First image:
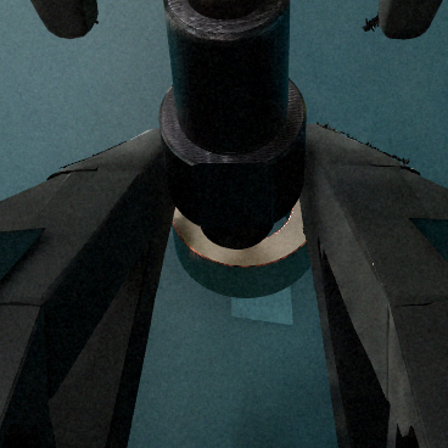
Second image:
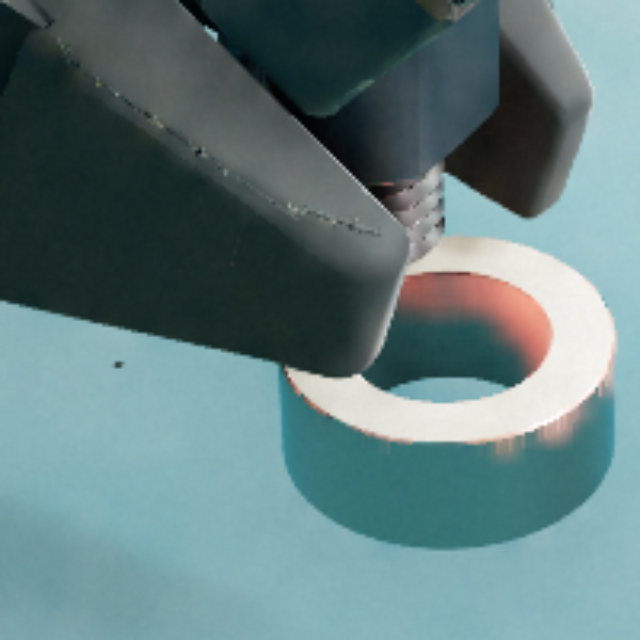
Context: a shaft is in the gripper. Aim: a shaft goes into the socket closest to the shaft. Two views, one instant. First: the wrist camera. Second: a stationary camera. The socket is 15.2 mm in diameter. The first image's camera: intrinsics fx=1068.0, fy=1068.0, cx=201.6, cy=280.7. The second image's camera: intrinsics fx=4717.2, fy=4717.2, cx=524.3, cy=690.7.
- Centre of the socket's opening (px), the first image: (245, 202)
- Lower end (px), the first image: (236, 222)
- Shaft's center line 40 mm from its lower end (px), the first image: (227, 41)
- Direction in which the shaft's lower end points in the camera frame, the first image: [0.05, 0.51, 0.86]
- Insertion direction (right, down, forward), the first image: [0.05, 0.51, 0.86]
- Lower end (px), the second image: (369, 238)
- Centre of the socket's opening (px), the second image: (446, 336)
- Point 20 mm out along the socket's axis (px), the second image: (440, 113)
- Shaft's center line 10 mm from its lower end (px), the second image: (366, 126)
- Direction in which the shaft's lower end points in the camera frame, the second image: [0.00, 0.74, 0.67]
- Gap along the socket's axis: 5.3 mm
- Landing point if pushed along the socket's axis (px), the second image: (371, 294)
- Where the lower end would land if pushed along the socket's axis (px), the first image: (236, 240)
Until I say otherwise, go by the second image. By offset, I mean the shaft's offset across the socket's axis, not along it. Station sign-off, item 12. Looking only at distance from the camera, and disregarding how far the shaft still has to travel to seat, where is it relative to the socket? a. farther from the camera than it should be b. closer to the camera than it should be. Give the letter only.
a
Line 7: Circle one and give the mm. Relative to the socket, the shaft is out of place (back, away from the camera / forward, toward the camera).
Back, away from the camera, 5.3 mm
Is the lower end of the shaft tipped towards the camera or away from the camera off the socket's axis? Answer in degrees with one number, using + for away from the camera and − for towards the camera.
0
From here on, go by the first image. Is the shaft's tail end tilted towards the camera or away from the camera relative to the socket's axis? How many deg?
0°
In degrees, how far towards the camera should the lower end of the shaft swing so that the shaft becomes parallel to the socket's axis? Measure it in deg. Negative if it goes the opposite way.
0
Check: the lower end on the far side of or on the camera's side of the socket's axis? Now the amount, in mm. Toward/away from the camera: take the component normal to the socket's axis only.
Camera's side, 7.4 mm
